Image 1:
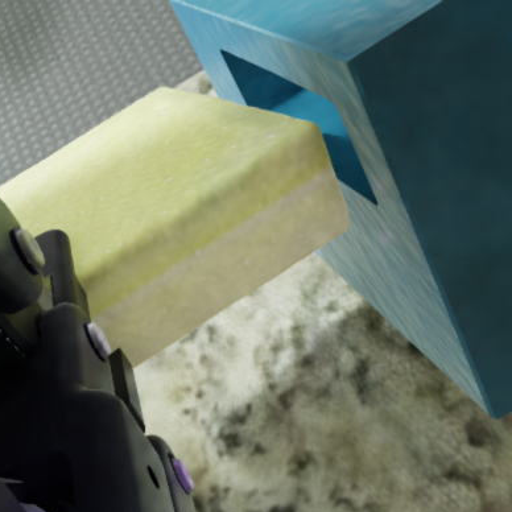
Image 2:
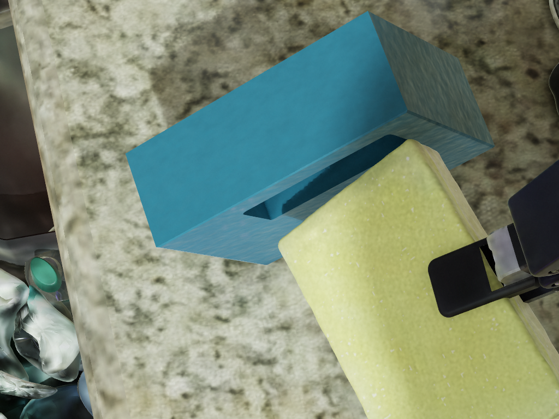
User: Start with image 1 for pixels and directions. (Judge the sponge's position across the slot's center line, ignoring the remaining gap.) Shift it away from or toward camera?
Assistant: Away
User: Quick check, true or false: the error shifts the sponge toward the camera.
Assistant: True
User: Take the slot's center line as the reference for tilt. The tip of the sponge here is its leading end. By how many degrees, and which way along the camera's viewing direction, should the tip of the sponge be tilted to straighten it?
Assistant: 11° toward the camera
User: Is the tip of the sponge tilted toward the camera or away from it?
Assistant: away
